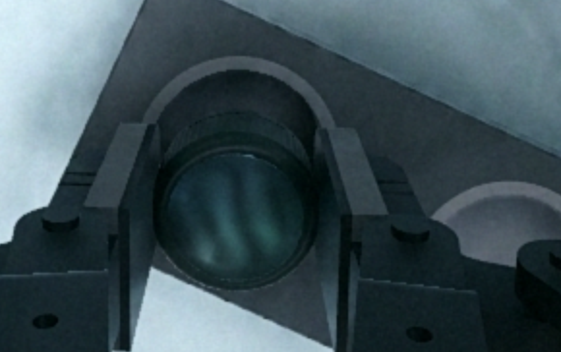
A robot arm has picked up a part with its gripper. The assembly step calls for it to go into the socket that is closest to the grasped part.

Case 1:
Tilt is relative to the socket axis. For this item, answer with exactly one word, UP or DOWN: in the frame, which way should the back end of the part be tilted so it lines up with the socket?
UP
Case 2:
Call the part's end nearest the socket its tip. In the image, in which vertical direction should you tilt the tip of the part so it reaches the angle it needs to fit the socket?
Down
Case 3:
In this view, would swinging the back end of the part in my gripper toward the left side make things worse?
Yes
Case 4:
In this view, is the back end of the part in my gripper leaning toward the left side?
Yes
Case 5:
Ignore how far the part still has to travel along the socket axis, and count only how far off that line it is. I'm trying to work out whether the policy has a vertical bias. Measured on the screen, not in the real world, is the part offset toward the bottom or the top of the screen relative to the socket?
Bottom
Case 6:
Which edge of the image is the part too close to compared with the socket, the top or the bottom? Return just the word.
bottom
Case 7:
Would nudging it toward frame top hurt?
No
